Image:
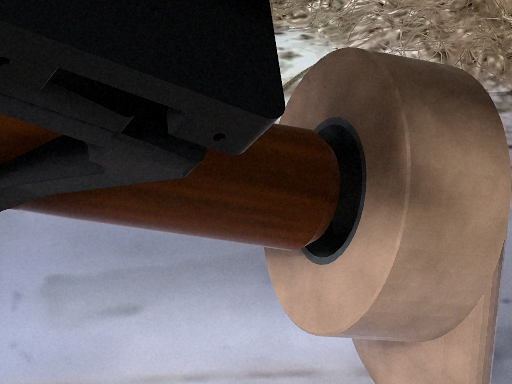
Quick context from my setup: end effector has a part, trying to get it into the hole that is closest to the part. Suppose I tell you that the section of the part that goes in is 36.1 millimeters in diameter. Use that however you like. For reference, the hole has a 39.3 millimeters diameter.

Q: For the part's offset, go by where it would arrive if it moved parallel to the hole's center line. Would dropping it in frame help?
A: No

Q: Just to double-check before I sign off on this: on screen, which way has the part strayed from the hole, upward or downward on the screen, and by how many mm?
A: Downward, 0.8 mm

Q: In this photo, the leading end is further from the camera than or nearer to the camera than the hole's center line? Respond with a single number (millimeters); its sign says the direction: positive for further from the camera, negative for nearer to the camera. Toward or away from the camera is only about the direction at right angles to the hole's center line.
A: 3.8

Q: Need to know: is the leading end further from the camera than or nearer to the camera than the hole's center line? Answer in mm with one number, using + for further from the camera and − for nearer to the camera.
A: 3.8

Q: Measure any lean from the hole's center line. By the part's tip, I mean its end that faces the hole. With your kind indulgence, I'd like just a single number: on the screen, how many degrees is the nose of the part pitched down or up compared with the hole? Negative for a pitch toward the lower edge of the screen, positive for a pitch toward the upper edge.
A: -1.5°

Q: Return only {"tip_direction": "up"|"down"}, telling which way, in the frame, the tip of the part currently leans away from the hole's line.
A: {"tip_direction": "down"}

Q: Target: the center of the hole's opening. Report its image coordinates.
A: (326, 190)

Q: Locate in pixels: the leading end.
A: (312, 191)

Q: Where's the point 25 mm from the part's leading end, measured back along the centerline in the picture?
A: (237, 180)

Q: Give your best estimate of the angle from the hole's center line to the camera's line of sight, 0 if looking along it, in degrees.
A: 60.5°

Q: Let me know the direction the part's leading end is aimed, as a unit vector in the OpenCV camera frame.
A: [0.88, 0.13, 0.45]

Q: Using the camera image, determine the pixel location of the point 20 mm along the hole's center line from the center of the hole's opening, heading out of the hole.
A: (266, 183)

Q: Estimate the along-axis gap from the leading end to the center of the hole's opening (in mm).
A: 2.5 mm

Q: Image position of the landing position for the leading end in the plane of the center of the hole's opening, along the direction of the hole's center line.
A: (320, 192)
